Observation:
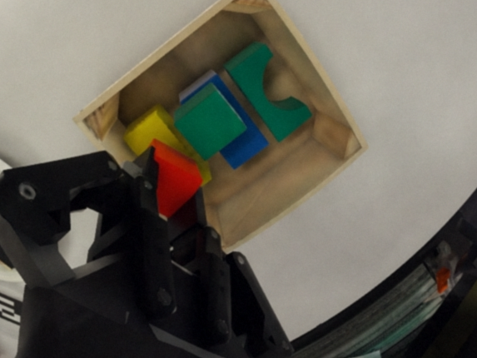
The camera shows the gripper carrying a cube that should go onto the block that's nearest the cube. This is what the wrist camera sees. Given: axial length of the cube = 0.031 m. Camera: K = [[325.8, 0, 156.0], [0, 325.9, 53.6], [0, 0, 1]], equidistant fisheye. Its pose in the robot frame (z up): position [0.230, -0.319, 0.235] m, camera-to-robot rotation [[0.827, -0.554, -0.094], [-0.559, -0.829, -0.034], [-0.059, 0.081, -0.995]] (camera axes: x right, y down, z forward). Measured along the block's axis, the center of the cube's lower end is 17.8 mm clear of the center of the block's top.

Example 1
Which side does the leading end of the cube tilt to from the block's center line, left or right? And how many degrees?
6° left

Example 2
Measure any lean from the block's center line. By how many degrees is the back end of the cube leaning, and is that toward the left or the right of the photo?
6°, toward the right.

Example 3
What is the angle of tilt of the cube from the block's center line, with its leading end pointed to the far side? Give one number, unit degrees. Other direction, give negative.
1

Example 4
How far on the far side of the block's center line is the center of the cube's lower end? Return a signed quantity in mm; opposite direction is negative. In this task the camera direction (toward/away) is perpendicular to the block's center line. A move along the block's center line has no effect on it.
-2.5

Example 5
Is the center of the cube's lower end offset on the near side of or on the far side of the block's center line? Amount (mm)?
2.5 mm to the near side

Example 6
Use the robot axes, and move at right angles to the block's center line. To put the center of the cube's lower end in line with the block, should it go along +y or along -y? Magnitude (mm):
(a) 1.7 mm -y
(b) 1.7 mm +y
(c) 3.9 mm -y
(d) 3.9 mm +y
c

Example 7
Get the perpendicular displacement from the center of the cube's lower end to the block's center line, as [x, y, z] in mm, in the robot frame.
[0.8, -3.9, 0.0]

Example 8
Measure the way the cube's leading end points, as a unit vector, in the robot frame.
[-0.10, 0.04, -0.99]

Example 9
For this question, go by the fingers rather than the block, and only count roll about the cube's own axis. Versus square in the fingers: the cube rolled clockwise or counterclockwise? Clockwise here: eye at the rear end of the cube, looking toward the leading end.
Counterclockwise

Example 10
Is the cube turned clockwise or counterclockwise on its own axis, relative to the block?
Counterclockwise

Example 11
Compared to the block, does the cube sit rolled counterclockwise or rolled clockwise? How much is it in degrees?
20° counterclockwise
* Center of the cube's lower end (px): (162, 167)
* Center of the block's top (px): (167, 160)
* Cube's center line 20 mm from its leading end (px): (164, 181)
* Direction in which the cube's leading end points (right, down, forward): [-0.05, -0.06, 1.00]
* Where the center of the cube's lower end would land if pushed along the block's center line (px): (163, 156)
